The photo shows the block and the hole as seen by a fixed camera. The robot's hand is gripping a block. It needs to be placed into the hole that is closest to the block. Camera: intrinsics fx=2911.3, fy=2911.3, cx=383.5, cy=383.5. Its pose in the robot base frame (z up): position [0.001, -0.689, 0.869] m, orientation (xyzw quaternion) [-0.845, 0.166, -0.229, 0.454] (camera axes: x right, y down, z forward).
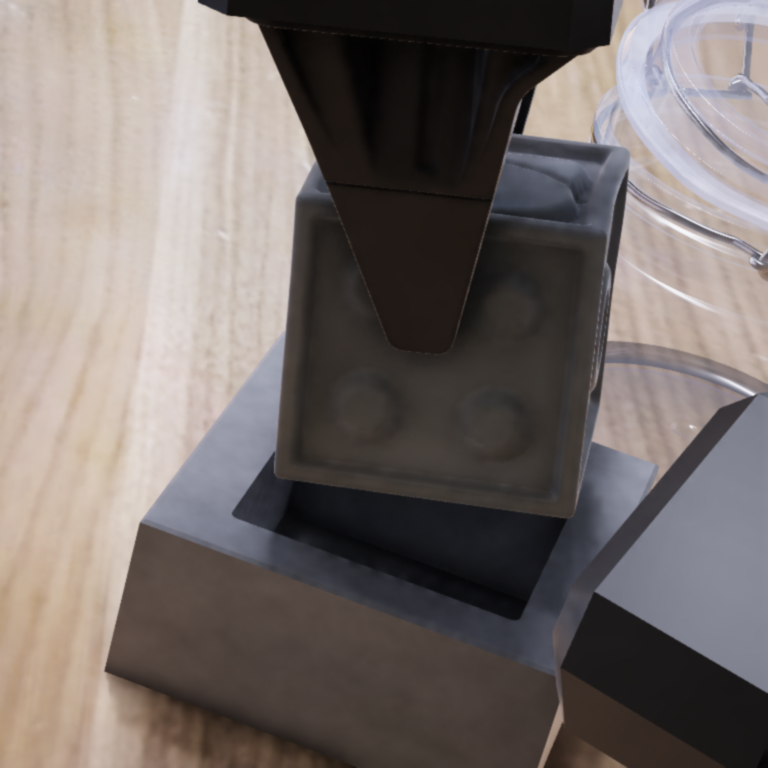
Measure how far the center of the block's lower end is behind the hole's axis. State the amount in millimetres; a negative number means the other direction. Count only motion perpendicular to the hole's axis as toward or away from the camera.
+1.5
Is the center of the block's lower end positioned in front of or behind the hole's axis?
behind
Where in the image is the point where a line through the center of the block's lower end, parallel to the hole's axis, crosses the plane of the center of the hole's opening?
[426, 498]
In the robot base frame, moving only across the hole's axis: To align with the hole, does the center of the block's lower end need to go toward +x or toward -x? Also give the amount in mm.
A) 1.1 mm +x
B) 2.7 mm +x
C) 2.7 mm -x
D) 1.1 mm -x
C
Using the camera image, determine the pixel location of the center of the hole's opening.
[413, 498]
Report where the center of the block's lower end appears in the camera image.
[442, 445]
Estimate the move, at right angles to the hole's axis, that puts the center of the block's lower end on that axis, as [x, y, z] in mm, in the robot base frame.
[-2.7, 0.3, 0.0]
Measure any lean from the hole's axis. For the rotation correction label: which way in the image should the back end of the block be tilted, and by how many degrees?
Right, 10°
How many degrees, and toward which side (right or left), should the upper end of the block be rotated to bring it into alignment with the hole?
10° to the right
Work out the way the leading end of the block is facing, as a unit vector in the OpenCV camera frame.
[-0.09, 0.93, 0.36]
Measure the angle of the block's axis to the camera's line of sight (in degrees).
68 degrees
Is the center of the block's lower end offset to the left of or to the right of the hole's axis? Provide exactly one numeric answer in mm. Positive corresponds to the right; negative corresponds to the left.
+2.3
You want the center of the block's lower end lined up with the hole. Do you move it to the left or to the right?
left
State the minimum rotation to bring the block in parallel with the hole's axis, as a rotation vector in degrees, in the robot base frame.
[12, 3, 0]
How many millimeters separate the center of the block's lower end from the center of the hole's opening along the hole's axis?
12.1 mm
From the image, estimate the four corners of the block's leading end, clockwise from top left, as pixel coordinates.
[323, 375], [599, 413], [573, 522], [271, 480]
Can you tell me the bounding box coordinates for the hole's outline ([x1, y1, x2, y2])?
[229, 387, 584, 622]
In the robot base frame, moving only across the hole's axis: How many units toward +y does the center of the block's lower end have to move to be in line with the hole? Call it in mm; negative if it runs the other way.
+0.3
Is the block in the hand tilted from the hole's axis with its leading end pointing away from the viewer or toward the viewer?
toward
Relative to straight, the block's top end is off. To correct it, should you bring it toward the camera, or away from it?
toward
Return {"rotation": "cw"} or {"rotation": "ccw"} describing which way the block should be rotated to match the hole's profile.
{"rotation": "cw"}
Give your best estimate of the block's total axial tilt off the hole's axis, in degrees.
12 degrees
